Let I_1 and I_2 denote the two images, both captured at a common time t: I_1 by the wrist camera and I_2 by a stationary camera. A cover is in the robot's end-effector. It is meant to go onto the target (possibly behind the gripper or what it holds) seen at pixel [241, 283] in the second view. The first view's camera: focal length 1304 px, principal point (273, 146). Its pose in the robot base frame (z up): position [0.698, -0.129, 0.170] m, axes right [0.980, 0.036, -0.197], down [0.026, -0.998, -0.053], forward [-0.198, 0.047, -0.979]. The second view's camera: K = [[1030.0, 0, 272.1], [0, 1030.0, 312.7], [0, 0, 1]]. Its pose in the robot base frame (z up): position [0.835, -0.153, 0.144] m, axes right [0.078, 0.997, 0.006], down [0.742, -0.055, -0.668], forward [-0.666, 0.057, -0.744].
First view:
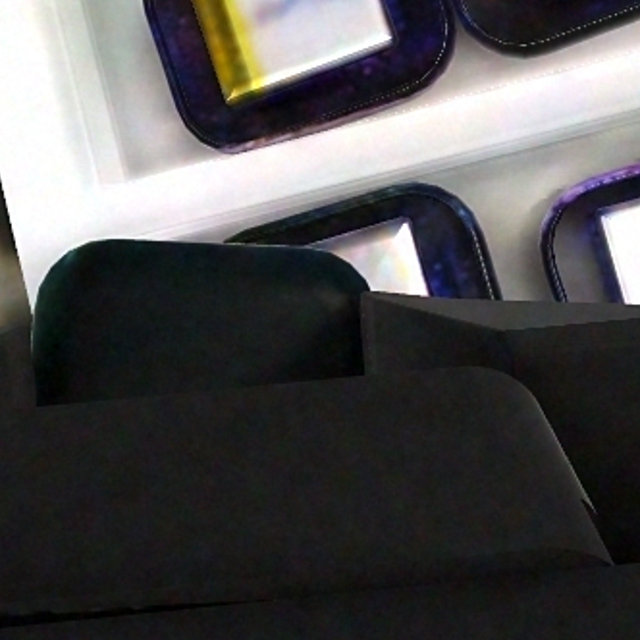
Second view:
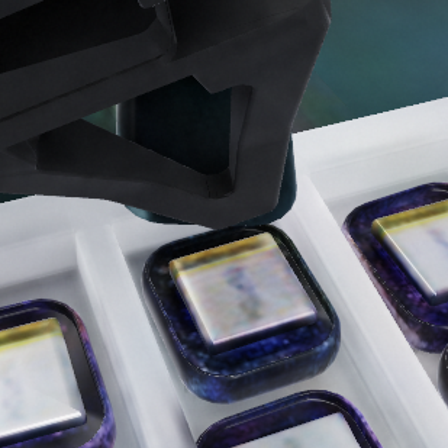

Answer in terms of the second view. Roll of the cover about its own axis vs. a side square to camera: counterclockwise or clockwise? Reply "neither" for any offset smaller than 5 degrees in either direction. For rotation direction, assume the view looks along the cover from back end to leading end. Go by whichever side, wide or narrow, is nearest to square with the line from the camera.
Counterclockwise
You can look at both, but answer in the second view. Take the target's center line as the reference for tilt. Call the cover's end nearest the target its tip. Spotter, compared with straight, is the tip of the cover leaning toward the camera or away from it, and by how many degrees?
Away from the camera, 12°
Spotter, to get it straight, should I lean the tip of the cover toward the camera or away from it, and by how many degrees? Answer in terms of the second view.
Toward the camera, 12°
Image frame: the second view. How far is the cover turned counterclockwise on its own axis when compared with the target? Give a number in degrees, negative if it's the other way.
-18
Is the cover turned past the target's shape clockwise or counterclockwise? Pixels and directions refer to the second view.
clockwise
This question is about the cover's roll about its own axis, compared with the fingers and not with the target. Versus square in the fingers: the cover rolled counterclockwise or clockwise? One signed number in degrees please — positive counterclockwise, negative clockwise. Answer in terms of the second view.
-8
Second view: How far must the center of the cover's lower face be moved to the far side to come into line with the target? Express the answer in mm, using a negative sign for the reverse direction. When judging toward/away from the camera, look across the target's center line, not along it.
-13.5
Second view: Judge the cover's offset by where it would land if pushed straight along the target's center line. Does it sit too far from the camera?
Yes.
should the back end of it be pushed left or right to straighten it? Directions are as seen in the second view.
left
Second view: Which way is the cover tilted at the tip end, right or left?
Left
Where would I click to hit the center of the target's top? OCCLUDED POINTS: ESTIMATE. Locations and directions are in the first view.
(341, 324)
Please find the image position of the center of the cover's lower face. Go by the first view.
(203, 387)
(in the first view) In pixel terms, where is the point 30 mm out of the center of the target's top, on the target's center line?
(308, 342)
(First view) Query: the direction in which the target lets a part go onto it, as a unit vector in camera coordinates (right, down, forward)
[0.20, 0.05, 0.98]
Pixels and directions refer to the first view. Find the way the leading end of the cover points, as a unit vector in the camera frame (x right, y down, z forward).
[-0.02, 0.15, 0.99]
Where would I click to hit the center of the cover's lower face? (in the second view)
(205, 138)
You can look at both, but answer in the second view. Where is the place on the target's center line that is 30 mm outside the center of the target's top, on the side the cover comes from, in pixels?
(239, 186)
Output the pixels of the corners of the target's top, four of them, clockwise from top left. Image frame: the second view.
(166, 258), (270, 228), (319, 309), (209, 344)
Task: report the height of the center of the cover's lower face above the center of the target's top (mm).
32.2 mm
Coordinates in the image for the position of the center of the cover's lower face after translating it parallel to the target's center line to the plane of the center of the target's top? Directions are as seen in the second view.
(211, 244)
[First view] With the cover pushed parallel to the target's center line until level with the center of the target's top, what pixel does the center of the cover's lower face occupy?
(254, 361)
